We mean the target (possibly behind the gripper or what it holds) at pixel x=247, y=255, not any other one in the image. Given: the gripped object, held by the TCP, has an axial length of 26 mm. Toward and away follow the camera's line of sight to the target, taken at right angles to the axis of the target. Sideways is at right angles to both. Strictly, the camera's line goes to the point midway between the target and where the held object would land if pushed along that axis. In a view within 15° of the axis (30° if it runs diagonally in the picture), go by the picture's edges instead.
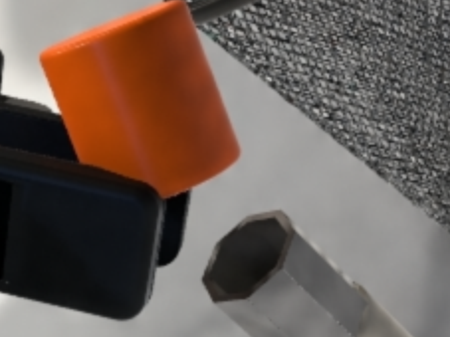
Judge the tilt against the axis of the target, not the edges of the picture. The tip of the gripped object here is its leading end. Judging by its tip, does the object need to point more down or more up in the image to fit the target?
up
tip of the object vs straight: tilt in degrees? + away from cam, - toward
-18°
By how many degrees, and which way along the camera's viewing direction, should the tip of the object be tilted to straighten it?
18° away from the camera
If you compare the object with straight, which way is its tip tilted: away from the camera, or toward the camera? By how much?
Toward the camera, 18 degrees
